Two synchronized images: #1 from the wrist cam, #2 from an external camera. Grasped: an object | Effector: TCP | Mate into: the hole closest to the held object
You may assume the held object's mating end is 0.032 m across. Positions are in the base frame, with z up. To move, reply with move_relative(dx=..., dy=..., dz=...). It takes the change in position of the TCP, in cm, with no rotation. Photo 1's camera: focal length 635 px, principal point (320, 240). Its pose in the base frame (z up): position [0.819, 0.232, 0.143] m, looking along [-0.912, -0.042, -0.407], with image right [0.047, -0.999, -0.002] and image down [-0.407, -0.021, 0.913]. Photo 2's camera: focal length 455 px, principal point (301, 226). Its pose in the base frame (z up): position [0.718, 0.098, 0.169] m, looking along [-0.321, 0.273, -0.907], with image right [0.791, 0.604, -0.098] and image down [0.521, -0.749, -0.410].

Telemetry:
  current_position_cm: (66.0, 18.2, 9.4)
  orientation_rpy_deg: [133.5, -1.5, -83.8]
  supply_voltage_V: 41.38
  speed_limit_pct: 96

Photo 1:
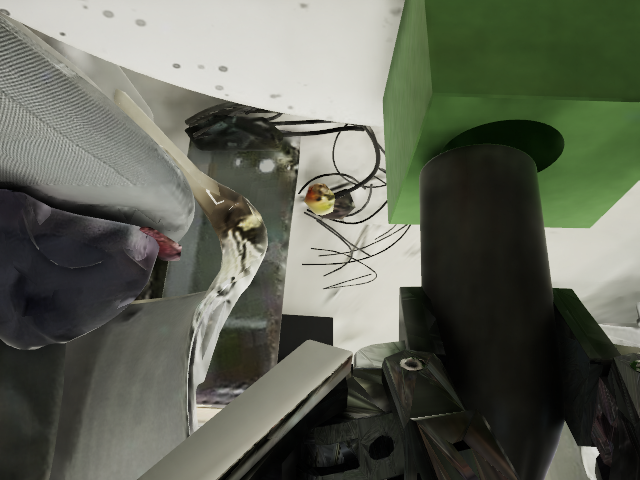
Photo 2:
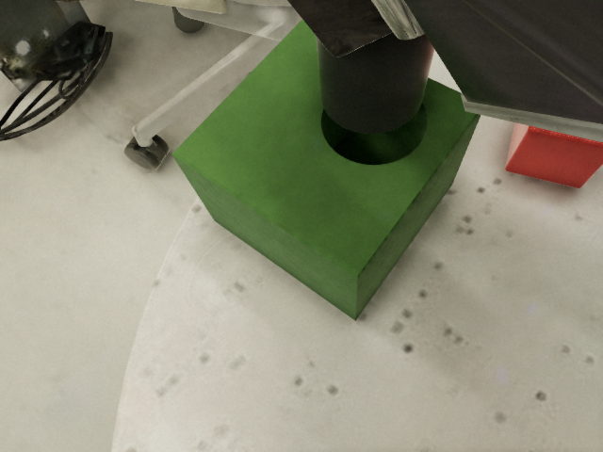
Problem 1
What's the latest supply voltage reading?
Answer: 41.38 V
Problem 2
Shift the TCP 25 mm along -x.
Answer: move_relative(dx=-2.5, dy=0.0, dz=0.0)
